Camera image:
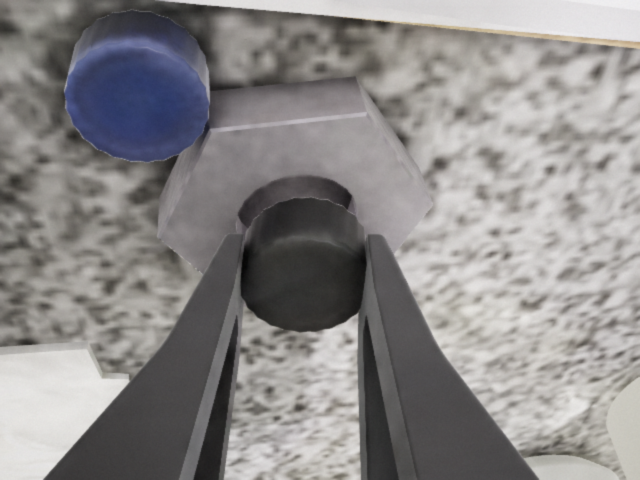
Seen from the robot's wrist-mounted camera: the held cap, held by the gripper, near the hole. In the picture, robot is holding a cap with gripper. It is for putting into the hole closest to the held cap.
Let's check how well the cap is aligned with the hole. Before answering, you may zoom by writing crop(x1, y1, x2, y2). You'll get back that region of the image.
crop(150, 90, 380, 320)
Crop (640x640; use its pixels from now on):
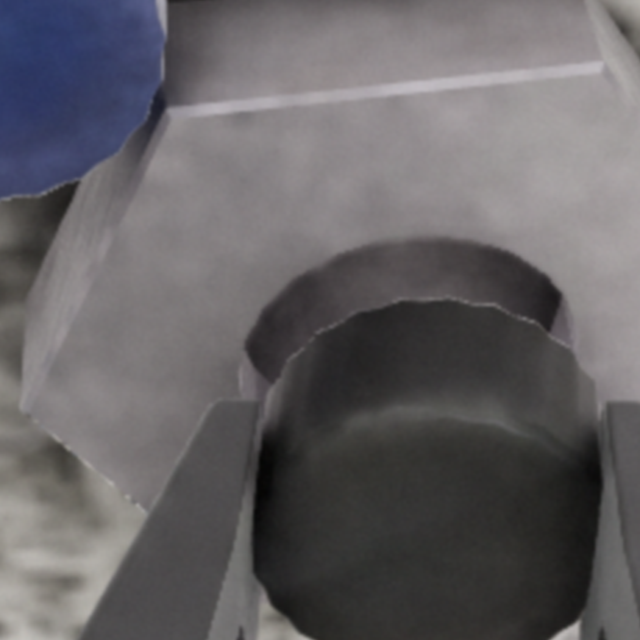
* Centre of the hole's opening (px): (410, 369)
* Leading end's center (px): (433, 431)
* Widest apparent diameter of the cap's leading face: 345 px
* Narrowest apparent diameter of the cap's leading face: 265 px
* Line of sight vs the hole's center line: 43°
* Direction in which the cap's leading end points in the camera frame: [0.00, -0.62, 0.78]
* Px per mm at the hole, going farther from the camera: 9.3
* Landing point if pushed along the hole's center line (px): (415, 323)
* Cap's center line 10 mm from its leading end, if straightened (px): (450, 532)
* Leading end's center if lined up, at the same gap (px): (427, 477)
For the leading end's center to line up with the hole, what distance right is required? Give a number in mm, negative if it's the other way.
-1
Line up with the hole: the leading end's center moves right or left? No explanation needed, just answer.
Left
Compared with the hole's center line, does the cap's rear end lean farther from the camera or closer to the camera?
Closer
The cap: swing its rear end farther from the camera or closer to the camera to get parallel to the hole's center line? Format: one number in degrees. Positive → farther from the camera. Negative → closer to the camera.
+7
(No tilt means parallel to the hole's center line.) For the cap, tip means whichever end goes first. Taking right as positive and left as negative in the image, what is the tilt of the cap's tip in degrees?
7°
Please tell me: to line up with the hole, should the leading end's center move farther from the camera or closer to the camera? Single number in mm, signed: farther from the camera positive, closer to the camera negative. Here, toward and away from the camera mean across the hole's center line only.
+5
